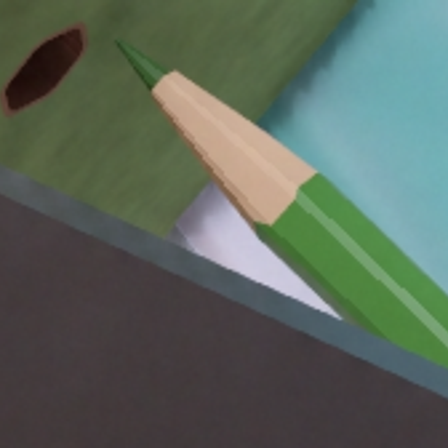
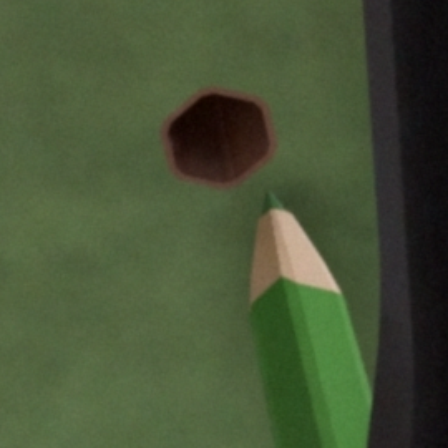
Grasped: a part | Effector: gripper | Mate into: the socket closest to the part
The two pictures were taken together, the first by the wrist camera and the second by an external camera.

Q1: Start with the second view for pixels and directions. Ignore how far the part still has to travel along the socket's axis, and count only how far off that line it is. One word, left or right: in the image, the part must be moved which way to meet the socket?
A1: left

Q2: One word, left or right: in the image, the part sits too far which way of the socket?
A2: right

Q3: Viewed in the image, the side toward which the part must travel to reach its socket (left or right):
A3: Left

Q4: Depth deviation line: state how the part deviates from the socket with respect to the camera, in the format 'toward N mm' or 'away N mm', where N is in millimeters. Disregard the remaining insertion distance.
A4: away 5.4 mm
